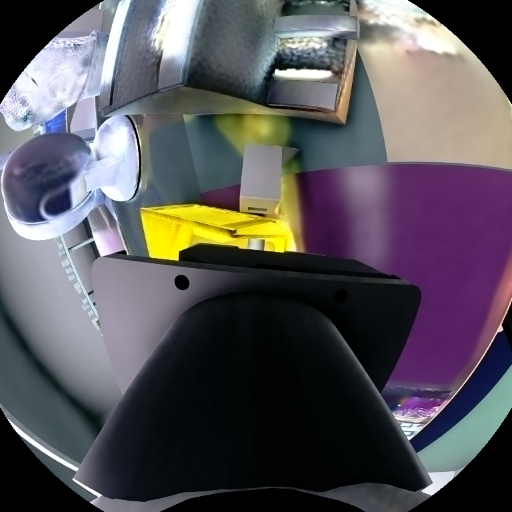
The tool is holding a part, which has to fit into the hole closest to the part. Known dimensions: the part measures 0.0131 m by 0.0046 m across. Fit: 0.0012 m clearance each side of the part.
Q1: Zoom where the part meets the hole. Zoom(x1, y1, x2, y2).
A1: zoom(200, 190, 300, 290)
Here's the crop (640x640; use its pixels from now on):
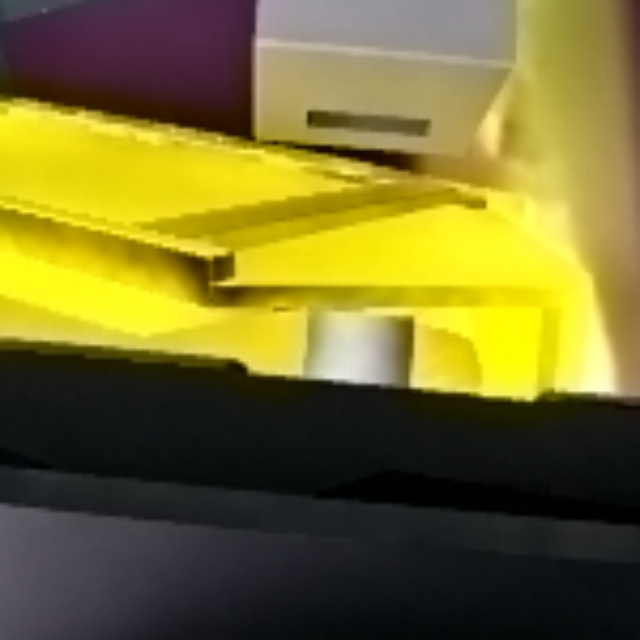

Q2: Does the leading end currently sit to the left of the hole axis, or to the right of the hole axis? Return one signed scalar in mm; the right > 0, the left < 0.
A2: 1

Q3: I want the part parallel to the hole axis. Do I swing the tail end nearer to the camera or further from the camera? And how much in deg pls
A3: 7 degrees further

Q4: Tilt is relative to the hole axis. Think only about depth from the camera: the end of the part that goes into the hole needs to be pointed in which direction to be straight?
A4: Toward the camera
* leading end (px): (362, 318)
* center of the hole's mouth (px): (370, 123)
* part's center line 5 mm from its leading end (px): (358, 358)
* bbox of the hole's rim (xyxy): [305, 109, 436, 137]
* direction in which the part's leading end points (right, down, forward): [0.08, -0.97, 0.21]

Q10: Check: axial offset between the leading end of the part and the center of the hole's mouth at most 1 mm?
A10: no
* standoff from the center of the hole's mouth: 23 mm
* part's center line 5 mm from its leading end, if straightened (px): (359, 359)
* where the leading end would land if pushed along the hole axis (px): (374, 133)
